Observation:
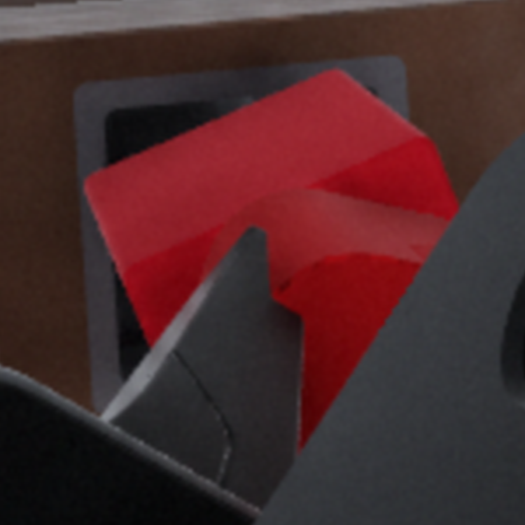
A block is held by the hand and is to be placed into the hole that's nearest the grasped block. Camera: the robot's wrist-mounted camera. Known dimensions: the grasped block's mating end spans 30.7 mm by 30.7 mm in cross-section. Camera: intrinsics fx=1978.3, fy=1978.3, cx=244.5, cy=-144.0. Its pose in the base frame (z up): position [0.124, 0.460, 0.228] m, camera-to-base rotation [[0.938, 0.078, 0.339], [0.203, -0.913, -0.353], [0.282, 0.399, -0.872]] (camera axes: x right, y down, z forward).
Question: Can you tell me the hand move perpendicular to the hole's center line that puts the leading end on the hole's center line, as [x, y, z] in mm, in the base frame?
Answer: [0.1, -0.5, 0.2]
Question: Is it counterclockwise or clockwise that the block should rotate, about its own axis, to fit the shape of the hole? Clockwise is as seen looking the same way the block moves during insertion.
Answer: Clockwise
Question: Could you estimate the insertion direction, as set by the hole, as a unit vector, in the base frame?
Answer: [0.16, -0.32, -0.93]
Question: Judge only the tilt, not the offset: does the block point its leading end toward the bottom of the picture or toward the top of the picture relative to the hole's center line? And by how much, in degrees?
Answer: Up, 0.3 degrees
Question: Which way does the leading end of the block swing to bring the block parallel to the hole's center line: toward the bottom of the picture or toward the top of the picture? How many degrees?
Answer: Down, 0.3 degrees
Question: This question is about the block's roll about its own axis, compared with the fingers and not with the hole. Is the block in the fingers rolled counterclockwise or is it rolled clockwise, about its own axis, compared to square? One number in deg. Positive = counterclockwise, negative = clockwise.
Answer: -35.0
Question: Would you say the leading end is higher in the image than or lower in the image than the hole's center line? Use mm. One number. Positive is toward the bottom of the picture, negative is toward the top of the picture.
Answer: -1
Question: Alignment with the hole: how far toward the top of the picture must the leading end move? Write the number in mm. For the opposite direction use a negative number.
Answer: -1
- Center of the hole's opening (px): [250, 234]
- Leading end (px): [263, 248]
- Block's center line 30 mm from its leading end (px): [323, 332]
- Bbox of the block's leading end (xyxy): [79, 63, 441, 433]
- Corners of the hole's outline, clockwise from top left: [103, 110], [379, 84], [393, 355], [120, 386]
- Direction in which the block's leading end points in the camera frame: [-0.18, -0.07, 0.98]
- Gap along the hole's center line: 8 mm
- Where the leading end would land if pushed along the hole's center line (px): [250, 229]
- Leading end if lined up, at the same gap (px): [264, 253]
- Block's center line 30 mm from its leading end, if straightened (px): [322, 331]
